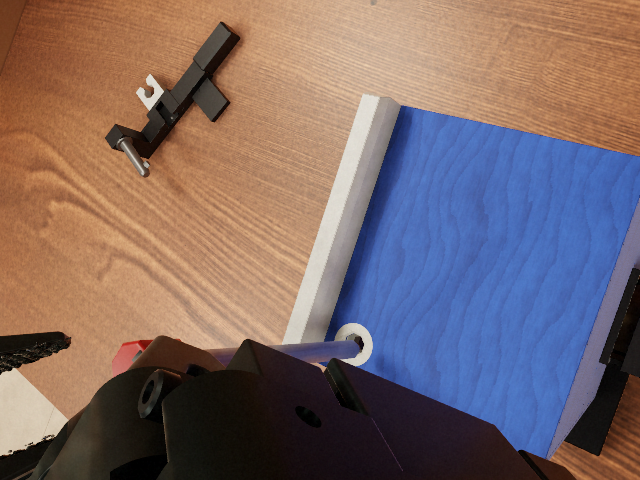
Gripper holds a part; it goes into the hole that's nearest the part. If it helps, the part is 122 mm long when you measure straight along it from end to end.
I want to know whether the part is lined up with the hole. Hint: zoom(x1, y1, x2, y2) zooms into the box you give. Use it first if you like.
zoom(310, 300, 410, 400)
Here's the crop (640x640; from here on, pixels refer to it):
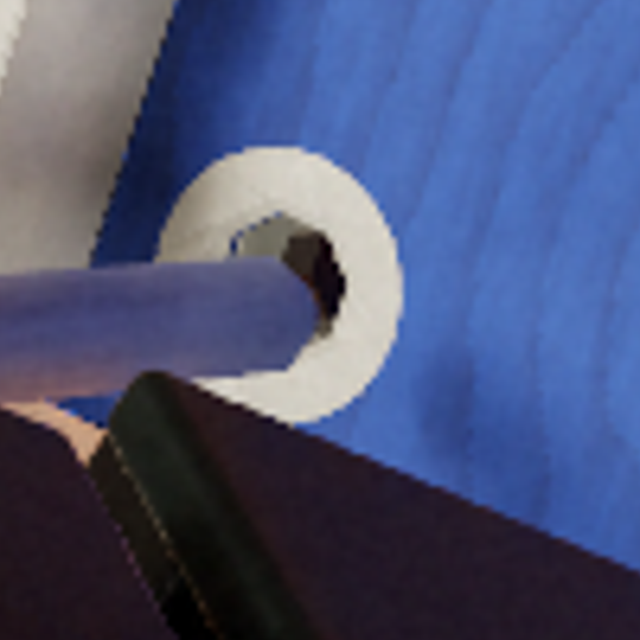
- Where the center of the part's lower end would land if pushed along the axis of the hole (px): (359, 303)

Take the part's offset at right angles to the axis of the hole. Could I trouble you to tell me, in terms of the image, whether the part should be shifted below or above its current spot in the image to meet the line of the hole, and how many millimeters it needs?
Above, 1.9 mm

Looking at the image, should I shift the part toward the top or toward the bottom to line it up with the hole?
Shift it toward the top of the image.

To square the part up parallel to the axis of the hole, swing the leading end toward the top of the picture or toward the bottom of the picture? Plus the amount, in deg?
Up, 1°
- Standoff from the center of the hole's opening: 9.7 mm
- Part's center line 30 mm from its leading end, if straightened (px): (62, 344)

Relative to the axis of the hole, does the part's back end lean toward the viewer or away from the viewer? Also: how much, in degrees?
Toward, 1°
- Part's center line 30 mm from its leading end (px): (69, 334)

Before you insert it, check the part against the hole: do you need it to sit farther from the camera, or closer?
Farther

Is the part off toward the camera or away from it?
toward
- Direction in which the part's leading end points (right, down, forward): [0.47, 0.12, 0.87]
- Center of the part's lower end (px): (294, 312)
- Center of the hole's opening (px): (275, 285)
